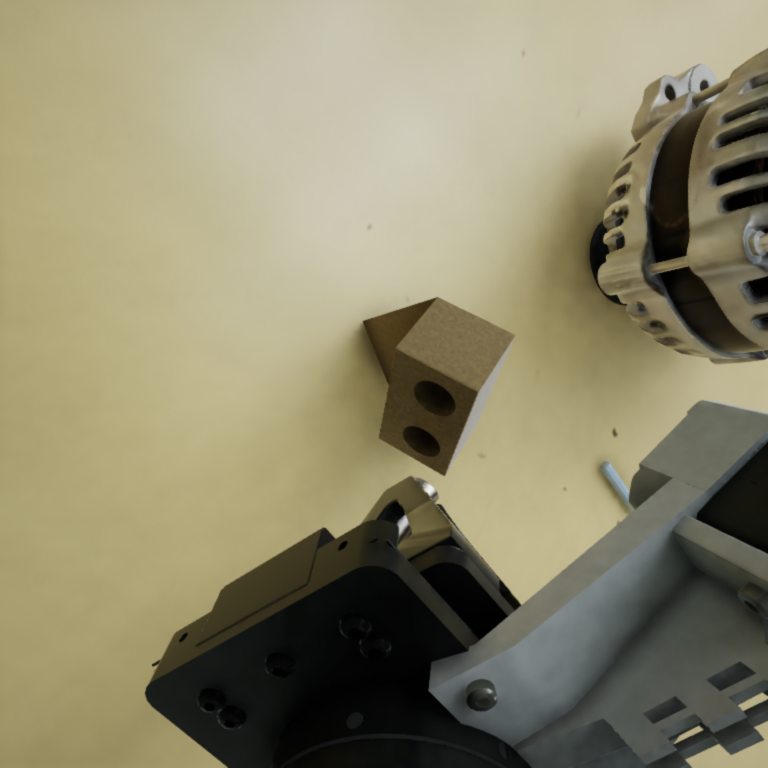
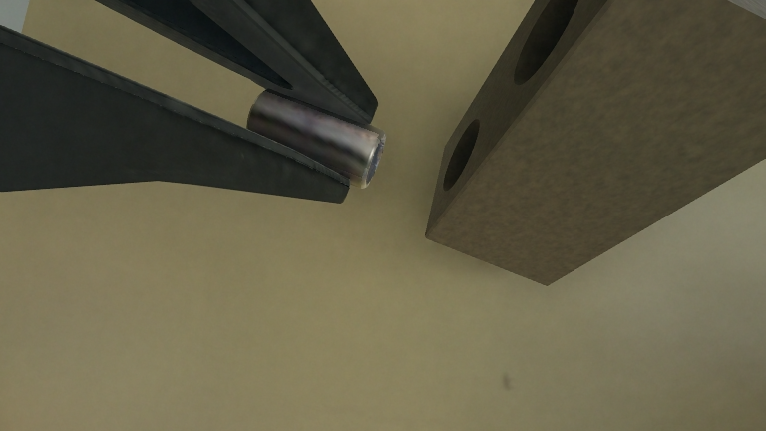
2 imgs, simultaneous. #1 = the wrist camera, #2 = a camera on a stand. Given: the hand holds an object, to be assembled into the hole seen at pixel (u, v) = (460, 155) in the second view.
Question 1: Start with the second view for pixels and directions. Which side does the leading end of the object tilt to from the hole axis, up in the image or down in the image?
up
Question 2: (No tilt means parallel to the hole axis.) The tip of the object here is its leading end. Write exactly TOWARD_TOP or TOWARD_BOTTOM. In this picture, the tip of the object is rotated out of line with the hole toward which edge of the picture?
TOWARD_TOP
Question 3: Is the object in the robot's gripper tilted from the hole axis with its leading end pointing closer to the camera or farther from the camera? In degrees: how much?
closer, 9 degrees
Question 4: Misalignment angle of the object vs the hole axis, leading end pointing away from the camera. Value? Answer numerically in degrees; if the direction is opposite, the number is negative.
-9
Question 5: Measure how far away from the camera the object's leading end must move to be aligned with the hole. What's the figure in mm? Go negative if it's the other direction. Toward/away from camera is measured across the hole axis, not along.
+8.6
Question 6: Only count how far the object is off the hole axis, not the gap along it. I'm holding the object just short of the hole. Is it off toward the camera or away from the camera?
It's off toward the camera.
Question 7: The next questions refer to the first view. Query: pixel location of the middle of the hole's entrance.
(421, 441)
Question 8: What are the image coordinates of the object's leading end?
(426, 487)
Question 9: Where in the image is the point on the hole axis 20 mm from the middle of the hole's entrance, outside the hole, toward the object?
(396, 478)
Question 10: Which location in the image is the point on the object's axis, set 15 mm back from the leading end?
(403, 518)
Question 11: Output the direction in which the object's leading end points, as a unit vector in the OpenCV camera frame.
[0.60, -0.67, 0.44]
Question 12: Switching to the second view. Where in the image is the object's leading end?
(375, 160)
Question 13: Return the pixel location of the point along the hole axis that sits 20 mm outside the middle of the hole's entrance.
(376, 120)
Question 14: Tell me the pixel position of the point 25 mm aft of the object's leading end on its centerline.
(262, 116)
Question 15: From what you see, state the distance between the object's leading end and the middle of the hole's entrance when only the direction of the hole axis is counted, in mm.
17.1 mm
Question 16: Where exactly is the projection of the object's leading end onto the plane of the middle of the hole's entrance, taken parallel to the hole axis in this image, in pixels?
(453, 192)
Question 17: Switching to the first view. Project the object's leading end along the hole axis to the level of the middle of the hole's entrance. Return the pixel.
(446, 455)
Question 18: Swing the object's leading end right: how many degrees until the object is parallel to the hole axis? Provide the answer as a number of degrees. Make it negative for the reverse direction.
-4
